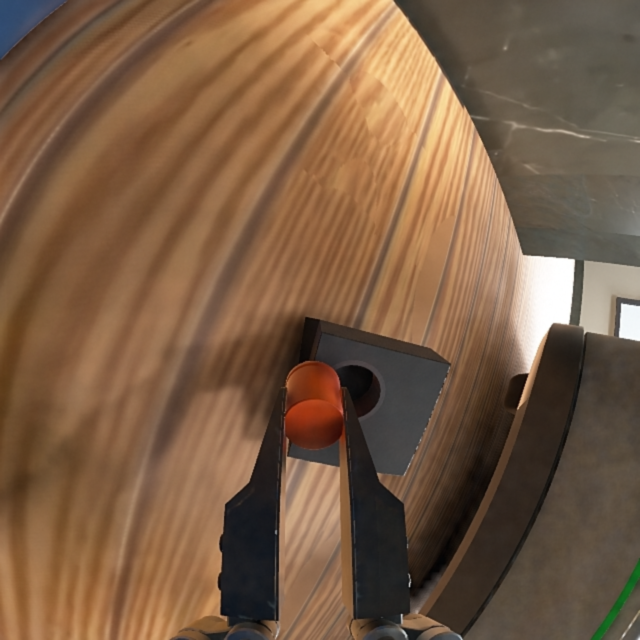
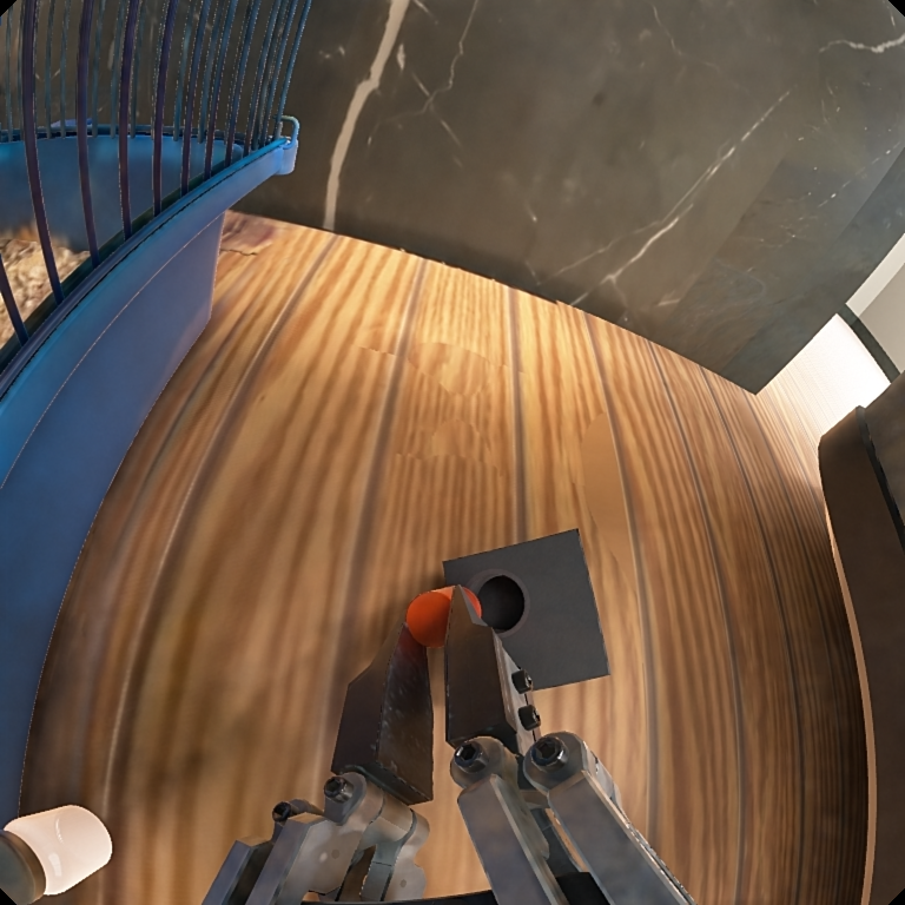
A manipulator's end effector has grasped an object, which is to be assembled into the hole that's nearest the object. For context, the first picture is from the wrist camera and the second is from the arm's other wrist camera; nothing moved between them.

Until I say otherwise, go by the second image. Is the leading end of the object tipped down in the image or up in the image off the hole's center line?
Up

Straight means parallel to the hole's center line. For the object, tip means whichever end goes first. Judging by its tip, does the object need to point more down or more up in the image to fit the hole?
down

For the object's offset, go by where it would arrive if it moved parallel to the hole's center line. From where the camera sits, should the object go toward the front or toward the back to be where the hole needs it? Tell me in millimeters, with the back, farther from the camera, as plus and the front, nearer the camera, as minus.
-13.2 mm

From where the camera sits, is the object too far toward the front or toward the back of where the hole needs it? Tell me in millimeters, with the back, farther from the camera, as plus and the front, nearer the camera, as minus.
+13.2 mm

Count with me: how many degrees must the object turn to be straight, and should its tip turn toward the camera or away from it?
2 degrees, toward the camera.

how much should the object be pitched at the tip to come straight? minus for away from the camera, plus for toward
+2°

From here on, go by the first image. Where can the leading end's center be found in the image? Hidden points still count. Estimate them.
x=312, y=385

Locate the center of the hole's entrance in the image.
x=351, y=393

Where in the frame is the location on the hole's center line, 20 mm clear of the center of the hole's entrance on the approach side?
x=360, y=421

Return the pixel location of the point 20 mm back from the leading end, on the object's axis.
x=313, y=418

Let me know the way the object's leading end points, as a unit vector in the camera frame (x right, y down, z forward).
[-0.03, -0.25, 0.97]

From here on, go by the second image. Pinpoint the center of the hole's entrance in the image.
x=494, y=603

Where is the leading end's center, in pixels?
x=455, y=611

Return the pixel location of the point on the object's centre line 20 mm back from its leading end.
x=436, y=618

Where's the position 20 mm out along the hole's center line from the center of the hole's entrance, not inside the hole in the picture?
x=478, y=605

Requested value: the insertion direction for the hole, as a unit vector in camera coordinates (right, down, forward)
[0.31, 0.30, 0.90]

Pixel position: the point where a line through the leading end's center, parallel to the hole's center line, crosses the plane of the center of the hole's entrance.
x=456, y=611

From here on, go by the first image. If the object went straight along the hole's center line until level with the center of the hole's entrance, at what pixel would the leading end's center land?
x=312, y=384

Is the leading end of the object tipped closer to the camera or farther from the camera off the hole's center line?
Closer

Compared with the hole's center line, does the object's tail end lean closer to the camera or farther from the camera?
Farther
